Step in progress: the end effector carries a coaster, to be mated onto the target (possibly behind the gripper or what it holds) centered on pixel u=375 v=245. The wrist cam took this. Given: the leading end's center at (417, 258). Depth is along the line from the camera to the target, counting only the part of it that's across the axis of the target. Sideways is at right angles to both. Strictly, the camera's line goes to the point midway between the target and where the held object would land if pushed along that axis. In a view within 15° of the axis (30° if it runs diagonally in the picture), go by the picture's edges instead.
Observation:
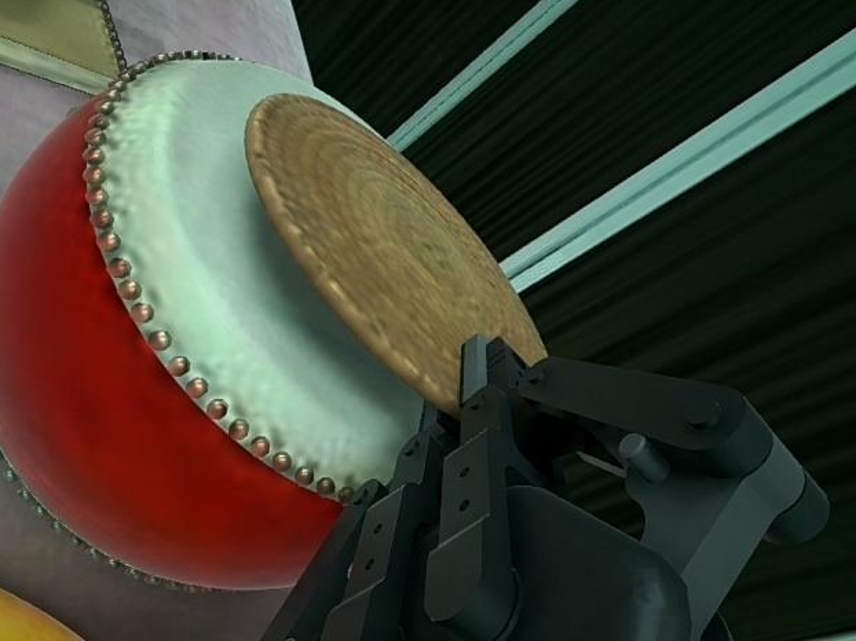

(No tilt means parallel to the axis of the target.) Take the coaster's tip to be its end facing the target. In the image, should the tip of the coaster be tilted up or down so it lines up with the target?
up
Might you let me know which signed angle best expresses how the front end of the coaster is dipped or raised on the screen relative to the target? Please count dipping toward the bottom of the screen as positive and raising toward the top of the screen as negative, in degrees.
+4°
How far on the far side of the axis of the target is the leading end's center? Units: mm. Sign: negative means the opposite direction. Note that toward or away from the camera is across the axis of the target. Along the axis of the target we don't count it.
-20.3
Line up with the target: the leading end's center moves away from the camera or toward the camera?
away
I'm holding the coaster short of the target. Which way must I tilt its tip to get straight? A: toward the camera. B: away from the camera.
B
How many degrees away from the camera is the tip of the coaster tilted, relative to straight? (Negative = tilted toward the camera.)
-7°
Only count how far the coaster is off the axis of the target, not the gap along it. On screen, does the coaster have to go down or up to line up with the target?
Up
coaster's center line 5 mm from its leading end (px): (427, 250)
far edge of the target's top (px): (441, 201)
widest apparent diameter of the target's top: 478 px
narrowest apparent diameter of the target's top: 238 px
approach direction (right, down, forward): [-0.74, 0.49, 0.47]
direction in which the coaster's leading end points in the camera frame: [-0.73, 0.58, 0.37]
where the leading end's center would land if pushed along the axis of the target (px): (377, 288)
